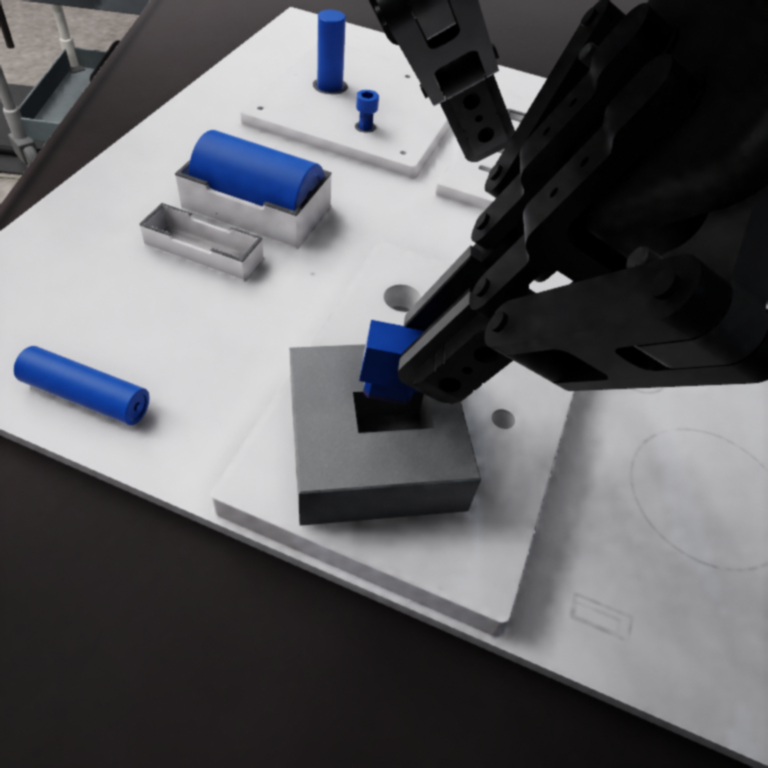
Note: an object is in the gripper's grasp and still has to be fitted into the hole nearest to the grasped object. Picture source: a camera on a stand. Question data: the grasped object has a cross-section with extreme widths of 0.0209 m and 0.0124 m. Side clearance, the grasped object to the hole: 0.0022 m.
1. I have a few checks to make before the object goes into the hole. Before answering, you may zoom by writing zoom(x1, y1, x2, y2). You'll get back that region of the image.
zoom(290, 280, 480, 470)
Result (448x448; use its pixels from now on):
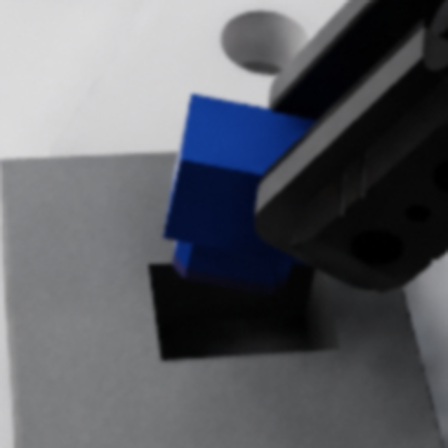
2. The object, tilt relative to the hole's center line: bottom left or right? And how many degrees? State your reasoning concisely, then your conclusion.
Bottom at [229, 265]
20 mm back along its center line: [255, 170]
If it were straight, that would be at [244, 174]
The difference has a component of 10.9 px right
At about 7.49 px/mm, that's 10.9 / 7.49 = 1.5 mm
Its top leans asin(1.5 / 20) = 4° that way, so its bottom points left
Answer: Left, 4°
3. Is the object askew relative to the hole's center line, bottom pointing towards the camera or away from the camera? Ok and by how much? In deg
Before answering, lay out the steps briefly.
If it were straight, the object would be seen about 38° from end-on
It's seen about 41° from end-on
Its top leans 41 - 38 = 3° away from the camera, so its bottom points towards the camera
Answer: Towards, 3°
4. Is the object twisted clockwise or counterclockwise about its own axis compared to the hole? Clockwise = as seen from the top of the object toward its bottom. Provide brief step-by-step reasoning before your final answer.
Across its bottom, its midline runs from [173, 254] to [286, 275]
Matched to the hole, that would run from [173, 265] to [285, 265]
So it's rolled about 14° clockwise
Answer: Clockwise
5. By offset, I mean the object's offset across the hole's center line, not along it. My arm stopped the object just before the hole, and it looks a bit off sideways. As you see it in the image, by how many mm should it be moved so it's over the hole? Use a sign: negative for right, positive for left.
-2.7 mm
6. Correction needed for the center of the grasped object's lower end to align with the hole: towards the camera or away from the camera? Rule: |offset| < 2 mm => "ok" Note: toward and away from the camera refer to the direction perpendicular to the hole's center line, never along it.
Towards
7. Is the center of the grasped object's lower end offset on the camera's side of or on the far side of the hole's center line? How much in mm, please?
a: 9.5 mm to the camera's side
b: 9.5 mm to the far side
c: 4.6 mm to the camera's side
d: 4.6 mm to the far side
d
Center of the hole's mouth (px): [242, 306]
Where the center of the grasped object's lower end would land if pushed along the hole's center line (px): [228, 277]
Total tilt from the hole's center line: 5°
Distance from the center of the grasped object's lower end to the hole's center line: 5.4 mm
